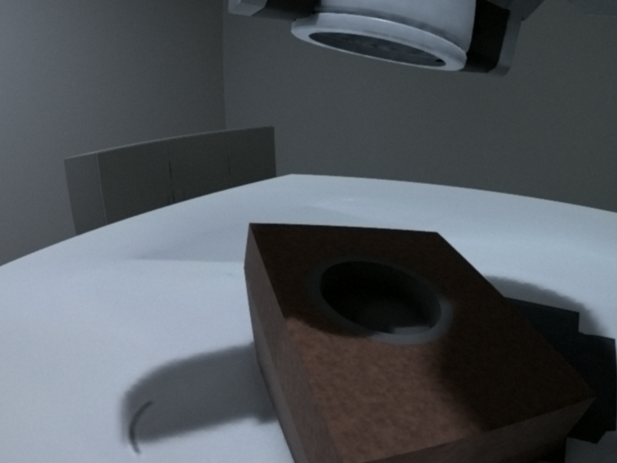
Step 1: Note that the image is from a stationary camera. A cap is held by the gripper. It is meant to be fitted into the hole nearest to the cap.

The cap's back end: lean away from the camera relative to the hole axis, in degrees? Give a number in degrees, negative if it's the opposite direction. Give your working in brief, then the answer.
If it were straight, the cap would be seen about 91° from end-on
It's seen about 98° from end-on
Its back end leans 98 - 91 = 7° further from the camera, so its leading end points nearer to the camera
Final answer: 7
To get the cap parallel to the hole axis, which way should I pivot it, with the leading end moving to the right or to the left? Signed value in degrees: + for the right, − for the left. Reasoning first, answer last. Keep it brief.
Leading end at [377, 49]
10 mm back along its center line: [386, 10]
If it were straight, that would be at [388, 9]
The difference has a component of 2.3 px to the left
At about 4.39 px/mm, that's 2.3 / 4.39 = 0.5 mm
Its back end leans asin(0.5 / 10) = 3° that way, so its leading end points to the right
Final answer: -3
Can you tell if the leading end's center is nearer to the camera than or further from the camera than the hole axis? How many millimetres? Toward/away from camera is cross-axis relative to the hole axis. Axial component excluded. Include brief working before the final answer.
Leading end at [377, 49], hole at [381, 293]
Gap along the axis ≈ 79.7 mm
Pushed straight in, it lands at [310, 323]
Its miss has a component of 47.3 px nearer to the camera
Scale that way ≈ 1.68 px/mm
Offset = 47.3 / 1.68 = 28.2 mm
Final answer: 28.2 mm nearer
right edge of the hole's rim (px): [441, 310]
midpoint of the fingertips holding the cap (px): [379, 45]
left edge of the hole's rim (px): [320, 277]
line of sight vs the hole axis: 59°
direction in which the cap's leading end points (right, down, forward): [-0.21, 0.87, 0.45]
